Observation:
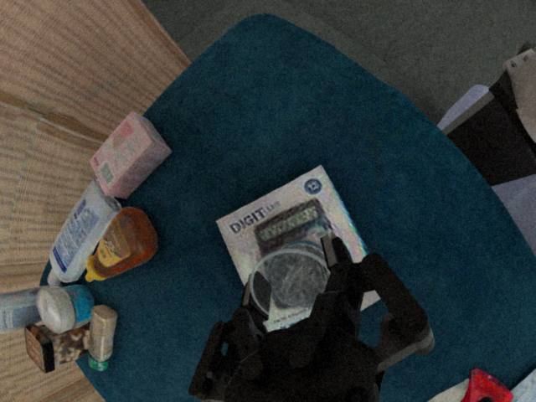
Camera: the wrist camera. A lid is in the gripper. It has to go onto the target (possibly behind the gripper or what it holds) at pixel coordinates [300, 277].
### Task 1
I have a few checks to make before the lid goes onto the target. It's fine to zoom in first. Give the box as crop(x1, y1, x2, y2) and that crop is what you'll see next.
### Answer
crop(210, 210, 370, 370)
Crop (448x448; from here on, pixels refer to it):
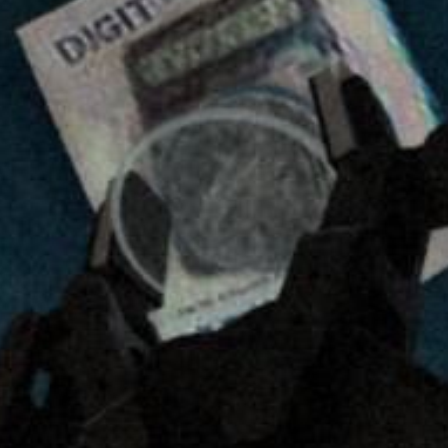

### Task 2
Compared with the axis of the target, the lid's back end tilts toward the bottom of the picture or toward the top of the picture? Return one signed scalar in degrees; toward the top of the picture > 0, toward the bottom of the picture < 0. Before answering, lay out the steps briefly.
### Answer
Leading end at (233, 208)
10 mm back along its center line: (228, 229)
If it were straight, that would be at (231, 217)
The difference has a component of 12.1 px toward the bottom of the picture
At about 4.07 px/mm, that's 12.1 / 4.07 = 3.0 mm
Its back end leans asin(3.0 / 10) = 17° that way, so its leading end points toward the top of the picture
Final answer: -17

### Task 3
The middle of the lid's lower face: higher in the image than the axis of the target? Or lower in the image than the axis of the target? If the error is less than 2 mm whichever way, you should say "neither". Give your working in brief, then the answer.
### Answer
Leading end at (233, 208), target at (253, 187)
Gap along the axis ≈ 31.7 mm
Pushed straight on, it lands at (240, 184)
Its miss has a component of 3.4 px toward the top of the picture
Scale that way ≈ 3.32 px/mm
Offset = 3.4 / 3.32 = 1.0 mm
Final answer: neither

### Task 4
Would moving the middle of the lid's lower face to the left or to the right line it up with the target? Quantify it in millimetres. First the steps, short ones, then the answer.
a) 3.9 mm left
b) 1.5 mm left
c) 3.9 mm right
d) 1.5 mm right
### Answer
Leading end at (233, 208), target at (253, 187)
Gap along the axis ≈ 31.7 mm
Pushed straight on, it lands at (240, 184)
Its miss has a component of 13.3 px to the left
Scale that way ≈ 3.43 px/mm
Offset = 13.3 / 3.43 = 3.9 mm
Final answer: c

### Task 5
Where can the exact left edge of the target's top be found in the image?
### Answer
(155, 185)

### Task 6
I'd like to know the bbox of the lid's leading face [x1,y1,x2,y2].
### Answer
[117, 98, 354, 301]

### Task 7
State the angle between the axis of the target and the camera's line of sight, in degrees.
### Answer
11

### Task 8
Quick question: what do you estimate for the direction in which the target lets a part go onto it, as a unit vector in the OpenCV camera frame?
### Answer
[0.16, 0.11, 0.98]

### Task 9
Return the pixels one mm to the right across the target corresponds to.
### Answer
3.4

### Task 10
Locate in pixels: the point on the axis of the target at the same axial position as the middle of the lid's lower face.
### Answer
(249, 212)

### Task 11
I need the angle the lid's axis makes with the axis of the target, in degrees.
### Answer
18
